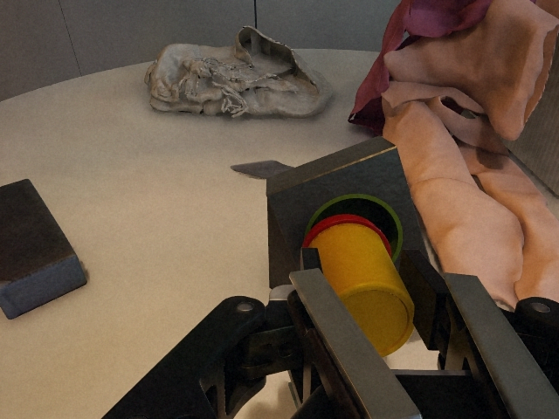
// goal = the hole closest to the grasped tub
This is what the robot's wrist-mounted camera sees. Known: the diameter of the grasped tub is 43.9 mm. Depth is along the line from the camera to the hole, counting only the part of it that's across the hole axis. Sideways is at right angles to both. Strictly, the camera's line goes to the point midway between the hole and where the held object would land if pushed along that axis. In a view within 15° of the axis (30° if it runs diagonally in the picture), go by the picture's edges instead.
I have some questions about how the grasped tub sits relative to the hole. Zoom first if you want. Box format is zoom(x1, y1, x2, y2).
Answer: zoom(240, 160, 470, 390)
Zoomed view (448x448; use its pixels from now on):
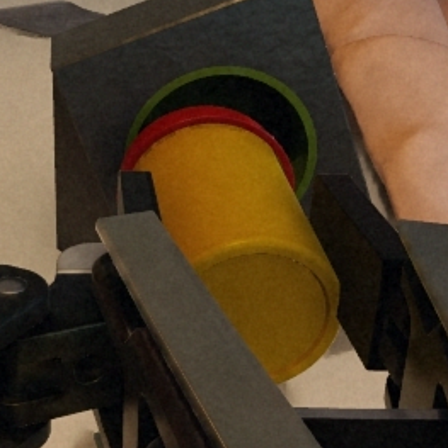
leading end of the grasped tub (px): (199, 179)
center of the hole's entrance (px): (220, 158)
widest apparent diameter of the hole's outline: 178 px
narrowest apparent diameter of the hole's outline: 159 px
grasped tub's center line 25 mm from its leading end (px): (218, 231)
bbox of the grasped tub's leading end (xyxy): [117, 104, 280, 248]
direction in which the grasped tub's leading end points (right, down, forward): [-0.03, -0.38, 0.92]
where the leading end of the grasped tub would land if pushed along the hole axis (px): (198, 176)
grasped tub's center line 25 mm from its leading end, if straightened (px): (217, 225)
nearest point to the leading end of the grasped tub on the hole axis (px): (221, 161)
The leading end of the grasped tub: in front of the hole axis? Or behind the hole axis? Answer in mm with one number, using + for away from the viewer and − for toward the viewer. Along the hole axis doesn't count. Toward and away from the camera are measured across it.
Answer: 2.3
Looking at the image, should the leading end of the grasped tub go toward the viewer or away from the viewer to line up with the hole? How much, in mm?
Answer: 2.3 mm toward
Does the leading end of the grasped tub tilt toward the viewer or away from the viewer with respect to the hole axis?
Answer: toward
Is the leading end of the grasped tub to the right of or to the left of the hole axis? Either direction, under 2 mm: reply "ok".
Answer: left
